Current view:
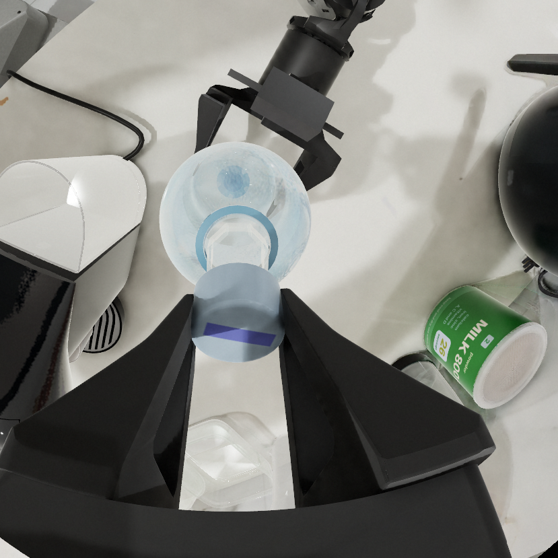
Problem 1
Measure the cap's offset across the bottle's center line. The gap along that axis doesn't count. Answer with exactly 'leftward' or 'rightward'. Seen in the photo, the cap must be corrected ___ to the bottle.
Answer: rightward
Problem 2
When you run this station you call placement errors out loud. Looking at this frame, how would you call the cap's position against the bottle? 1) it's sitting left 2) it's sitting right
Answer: 1
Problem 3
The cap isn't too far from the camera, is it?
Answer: Yes, it is.
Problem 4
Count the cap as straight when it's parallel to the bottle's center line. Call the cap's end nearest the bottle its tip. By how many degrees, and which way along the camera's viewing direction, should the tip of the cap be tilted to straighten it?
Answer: 17° away from the camera
